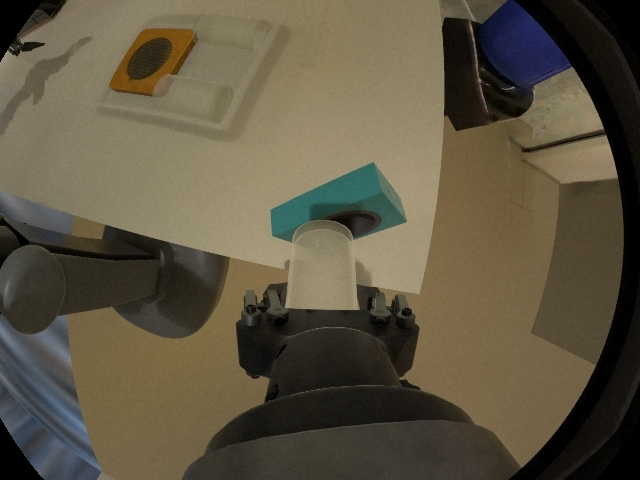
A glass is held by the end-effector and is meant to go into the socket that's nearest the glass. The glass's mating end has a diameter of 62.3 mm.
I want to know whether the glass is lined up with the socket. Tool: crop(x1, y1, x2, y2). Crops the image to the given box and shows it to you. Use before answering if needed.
crop(230, 130, 430, 330)
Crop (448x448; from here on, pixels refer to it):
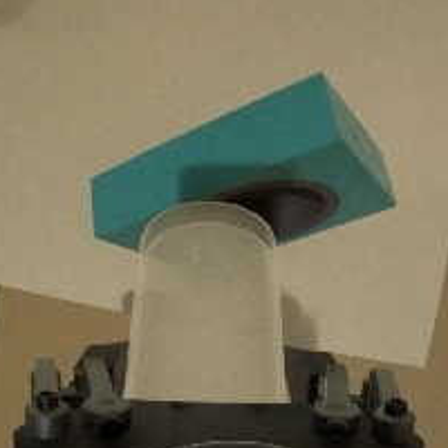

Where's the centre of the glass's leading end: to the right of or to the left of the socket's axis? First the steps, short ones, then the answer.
Leading end at [208, 242], socket at [261, 217]
Gap along the axis ≈ 10.4 mm
Pushed straight in, it lands at [205, 221]
Its miss has a component of 56.3 px to the left
Scale that way ≈ 2.12 px/mm
Offset = 56.3 / 2.12 = 26.6 mm
Answer: left

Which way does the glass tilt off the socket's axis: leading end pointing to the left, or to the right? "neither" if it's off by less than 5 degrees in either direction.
right

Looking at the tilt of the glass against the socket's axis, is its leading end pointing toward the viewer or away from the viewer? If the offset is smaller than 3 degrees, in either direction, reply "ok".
away

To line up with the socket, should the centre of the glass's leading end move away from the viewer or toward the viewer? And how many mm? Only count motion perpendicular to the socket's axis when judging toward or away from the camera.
Unclear from this view: probably between 4.0 mm toward and 8.0 mm away. A closer look or another angle would help.

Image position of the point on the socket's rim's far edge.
[262, 239]

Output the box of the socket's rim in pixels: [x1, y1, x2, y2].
[196, 186, 325, 241]

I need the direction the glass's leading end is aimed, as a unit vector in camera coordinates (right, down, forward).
[0.02, -0.79, 0.61]

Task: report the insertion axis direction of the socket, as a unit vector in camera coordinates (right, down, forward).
[-0.14, -0.93, 0.34]

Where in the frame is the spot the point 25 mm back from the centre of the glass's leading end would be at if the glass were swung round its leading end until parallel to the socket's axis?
[216, 294]
